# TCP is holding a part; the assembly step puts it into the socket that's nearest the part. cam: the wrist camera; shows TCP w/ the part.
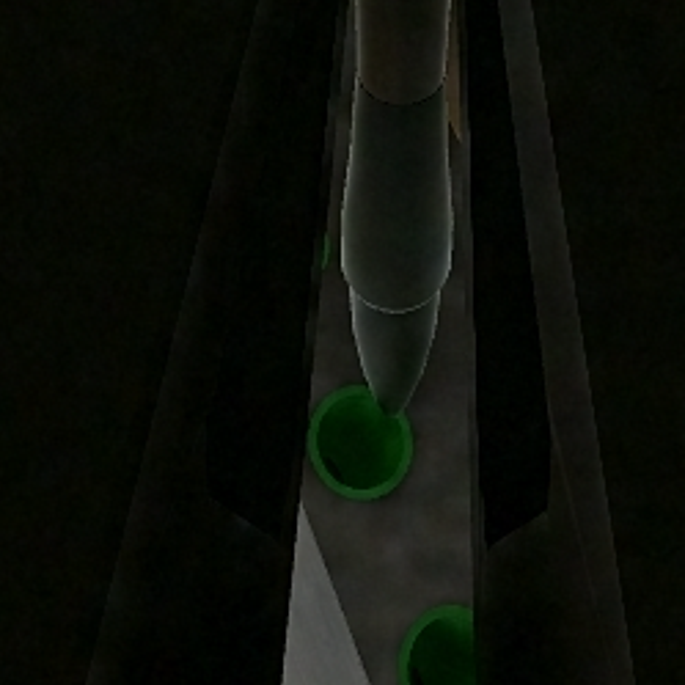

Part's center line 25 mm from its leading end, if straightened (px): [455, 355]
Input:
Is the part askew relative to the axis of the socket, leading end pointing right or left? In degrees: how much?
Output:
16° right
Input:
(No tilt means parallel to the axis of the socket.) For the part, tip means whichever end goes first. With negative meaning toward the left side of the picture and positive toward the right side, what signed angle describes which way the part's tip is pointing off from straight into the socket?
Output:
+16°
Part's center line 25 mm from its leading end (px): [394, 323]
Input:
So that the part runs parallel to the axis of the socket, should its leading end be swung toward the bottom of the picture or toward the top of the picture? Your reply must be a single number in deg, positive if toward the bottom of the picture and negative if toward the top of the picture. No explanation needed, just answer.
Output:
-8
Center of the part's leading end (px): [391, 413]
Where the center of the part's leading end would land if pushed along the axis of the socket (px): [358, 443]
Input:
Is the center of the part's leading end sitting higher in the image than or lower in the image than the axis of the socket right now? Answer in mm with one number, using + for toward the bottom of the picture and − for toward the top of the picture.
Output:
+0.4
